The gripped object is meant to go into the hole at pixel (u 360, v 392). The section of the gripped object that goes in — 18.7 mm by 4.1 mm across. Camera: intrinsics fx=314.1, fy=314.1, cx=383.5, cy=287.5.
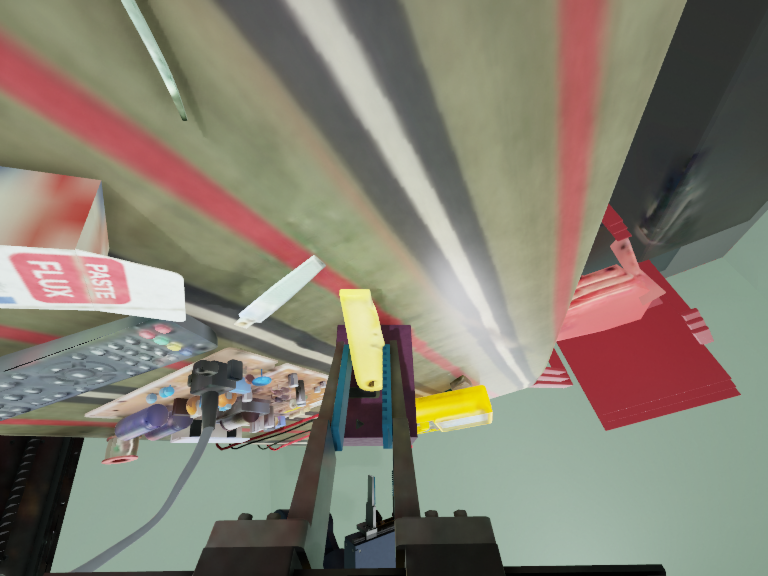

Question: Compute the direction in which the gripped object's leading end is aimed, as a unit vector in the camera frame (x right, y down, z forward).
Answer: [0.06, 0.69, 0.72]
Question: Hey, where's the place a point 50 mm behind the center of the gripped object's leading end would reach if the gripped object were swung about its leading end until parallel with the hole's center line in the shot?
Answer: (372, 361)
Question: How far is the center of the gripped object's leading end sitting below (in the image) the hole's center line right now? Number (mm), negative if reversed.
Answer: -0.7
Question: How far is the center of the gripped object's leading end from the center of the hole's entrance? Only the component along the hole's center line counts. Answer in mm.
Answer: Unclear from nearly end-on: about 0 to 21 mm. A look from the side would help.
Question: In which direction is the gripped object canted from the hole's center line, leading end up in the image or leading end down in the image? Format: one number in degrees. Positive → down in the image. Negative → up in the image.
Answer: 12
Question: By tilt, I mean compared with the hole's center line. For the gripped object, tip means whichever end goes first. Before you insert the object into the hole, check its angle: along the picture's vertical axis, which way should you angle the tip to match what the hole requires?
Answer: Up
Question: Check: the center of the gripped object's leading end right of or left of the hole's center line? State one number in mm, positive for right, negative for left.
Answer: 8.6
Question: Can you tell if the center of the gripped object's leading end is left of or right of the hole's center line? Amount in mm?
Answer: right, 8.6 mm
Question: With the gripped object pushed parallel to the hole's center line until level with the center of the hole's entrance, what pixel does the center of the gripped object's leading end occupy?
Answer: (373, 391)
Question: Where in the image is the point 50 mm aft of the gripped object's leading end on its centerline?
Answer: (365, 343)
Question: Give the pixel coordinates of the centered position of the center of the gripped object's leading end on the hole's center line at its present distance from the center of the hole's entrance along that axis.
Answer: (359, 389)
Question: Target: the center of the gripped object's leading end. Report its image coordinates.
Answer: (373, 388)
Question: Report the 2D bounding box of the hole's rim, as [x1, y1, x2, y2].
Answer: [343, 387, 376, 397]
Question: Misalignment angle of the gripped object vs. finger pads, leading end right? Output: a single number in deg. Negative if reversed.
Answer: 2
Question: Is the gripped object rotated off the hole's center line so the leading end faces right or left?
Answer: right
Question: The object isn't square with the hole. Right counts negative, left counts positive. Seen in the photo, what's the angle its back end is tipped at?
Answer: 4°
